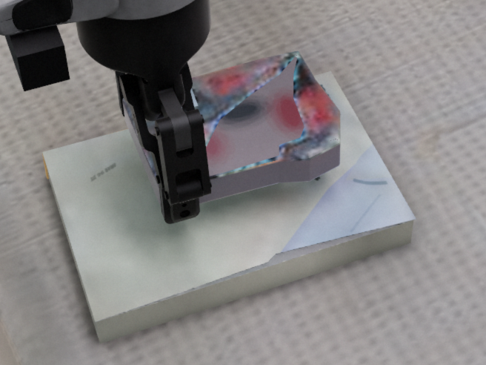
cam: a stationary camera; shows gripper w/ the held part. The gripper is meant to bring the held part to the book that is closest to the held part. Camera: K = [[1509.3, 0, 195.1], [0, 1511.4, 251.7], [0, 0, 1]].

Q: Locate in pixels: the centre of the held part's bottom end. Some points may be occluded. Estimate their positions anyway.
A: (238, 145)

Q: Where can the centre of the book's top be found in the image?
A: (220, 187)

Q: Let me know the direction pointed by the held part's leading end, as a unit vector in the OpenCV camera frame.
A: [0.06, 0.63, 0.78]

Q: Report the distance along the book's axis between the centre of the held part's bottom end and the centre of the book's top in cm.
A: 2.6 cm

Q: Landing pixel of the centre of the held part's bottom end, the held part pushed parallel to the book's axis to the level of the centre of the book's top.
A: (239, 172)

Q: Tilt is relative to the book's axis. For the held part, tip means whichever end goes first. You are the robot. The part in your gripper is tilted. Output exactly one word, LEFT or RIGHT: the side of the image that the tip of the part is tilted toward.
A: RIGHT

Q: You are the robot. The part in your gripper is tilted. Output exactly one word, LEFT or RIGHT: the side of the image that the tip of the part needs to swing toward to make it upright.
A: LEFT

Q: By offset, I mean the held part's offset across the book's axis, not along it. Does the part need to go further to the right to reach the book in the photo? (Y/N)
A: N

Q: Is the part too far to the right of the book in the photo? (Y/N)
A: Y

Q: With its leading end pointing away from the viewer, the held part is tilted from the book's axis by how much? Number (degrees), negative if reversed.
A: -1

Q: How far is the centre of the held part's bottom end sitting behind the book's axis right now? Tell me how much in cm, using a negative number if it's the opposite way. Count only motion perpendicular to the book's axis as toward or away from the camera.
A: 1.3

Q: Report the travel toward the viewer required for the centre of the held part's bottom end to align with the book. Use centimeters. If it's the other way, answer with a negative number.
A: 1.3
